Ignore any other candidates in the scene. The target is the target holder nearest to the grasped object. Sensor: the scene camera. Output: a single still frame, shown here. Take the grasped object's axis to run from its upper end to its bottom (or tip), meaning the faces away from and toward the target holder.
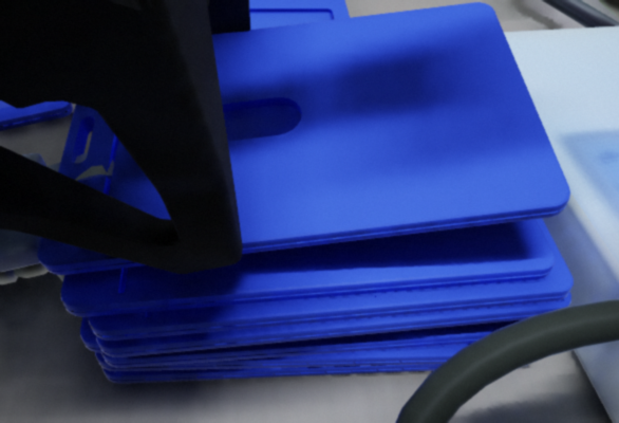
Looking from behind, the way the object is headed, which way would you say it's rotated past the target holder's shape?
Clockwise.
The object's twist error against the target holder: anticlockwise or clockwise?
The twist error is clockwise.
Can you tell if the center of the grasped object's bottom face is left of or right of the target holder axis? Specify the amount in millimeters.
Left, 2.9 mm
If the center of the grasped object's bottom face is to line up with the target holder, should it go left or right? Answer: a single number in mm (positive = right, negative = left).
2.9
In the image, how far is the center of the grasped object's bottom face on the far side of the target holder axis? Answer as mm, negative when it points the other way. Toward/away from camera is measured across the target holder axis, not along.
2.7
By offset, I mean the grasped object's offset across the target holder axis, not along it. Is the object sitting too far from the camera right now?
Yes
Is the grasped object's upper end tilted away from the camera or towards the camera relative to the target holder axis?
Towards
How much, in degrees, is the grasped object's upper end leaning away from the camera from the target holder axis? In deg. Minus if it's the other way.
-8
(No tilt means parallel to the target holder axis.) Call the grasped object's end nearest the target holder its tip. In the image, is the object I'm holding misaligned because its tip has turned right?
Yes
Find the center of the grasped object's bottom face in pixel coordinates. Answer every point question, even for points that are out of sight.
(297, 126)
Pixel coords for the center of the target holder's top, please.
(308, 176)
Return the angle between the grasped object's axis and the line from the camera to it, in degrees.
45°
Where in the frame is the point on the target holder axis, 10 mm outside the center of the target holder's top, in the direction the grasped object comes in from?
(309, 146)
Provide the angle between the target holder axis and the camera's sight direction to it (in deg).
47°
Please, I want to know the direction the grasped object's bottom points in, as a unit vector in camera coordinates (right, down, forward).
[0.07, 0.57, 0.82]
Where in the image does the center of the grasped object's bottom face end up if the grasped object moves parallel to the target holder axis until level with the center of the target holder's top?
(297, 169)
